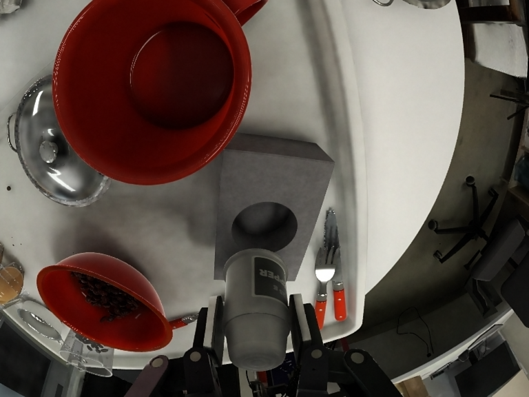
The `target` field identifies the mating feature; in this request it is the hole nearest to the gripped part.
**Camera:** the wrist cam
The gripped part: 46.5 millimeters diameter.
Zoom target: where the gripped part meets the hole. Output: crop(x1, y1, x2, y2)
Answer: crop(150, 137, 410, 397)
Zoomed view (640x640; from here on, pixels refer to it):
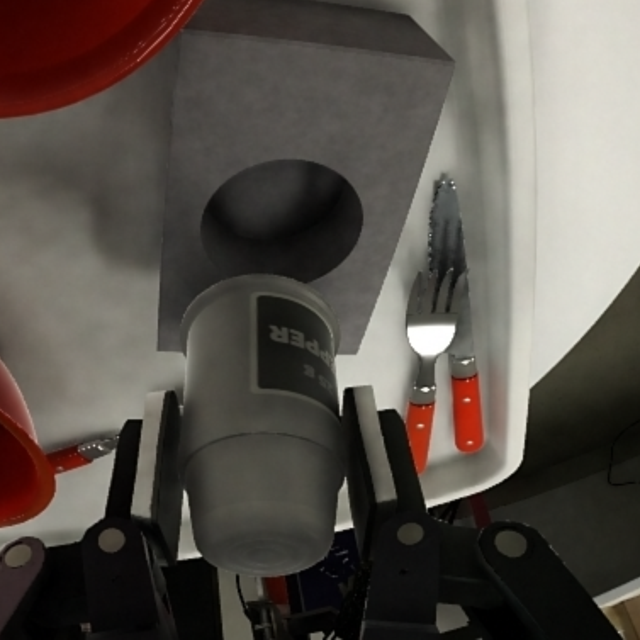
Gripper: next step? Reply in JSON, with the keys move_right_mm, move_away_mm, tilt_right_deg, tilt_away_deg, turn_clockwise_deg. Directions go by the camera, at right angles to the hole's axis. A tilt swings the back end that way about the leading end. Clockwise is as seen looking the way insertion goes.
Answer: {"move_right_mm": 11.5, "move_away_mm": -22.3, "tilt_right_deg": 4, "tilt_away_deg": 7, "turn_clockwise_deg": 0}
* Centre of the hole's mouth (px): (282, 229)
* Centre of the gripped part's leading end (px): (260, 336)
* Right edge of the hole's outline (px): (363, 215)
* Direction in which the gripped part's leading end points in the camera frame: [-0.04, -0.41, 0.91]
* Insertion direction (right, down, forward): [-0.12, -0.51, 0.85]
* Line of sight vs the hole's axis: 39°
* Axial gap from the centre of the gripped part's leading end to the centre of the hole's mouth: 20 mm
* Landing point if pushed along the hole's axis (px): (253, 289)
